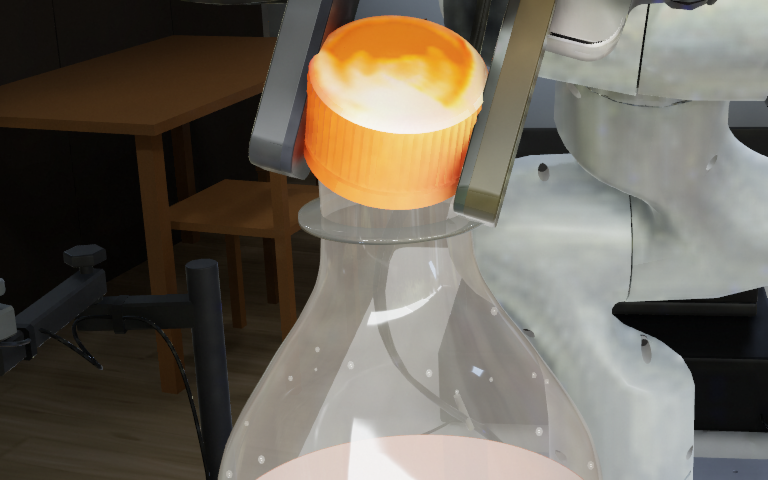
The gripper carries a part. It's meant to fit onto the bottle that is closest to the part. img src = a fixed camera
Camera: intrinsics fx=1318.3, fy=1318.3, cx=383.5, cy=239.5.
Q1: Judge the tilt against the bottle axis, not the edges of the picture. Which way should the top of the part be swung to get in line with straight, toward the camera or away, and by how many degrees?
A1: Away from the camera, 29°

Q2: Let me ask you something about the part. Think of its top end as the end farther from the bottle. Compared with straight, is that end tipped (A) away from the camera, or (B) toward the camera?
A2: B

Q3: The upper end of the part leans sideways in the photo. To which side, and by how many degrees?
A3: Right, 7°
